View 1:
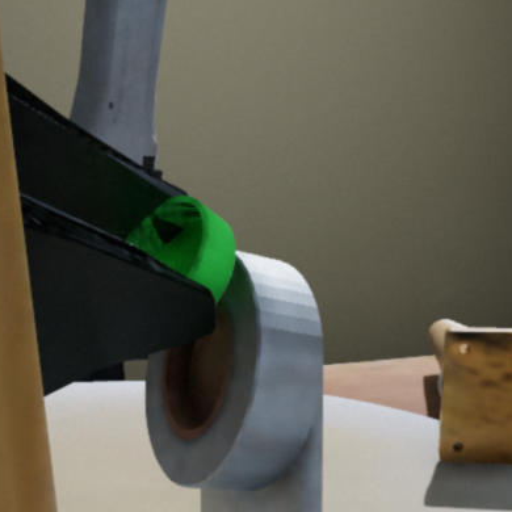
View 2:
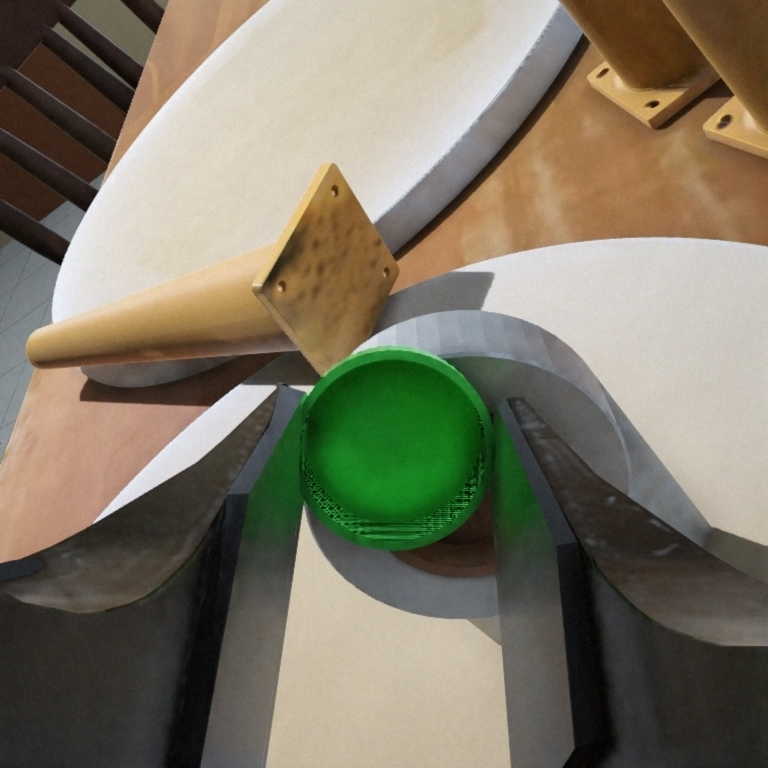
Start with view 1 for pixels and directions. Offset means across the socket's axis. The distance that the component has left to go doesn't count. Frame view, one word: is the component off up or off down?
up
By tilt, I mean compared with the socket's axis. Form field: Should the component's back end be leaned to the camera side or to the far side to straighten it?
The back end should be leaned 14° to the far side.
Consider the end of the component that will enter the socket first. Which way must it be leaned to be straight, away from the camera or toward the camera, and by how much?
Toward the camera, 14°
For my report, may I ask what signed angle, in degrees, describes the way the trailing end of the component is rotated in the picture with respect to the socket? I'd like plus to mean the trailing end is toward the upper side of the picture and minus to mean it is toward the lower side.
+15°
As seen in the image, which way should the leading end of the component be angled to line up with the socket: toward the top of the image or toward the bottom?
top
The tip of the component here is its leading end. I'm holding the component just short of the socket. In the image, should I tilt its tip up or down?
Up
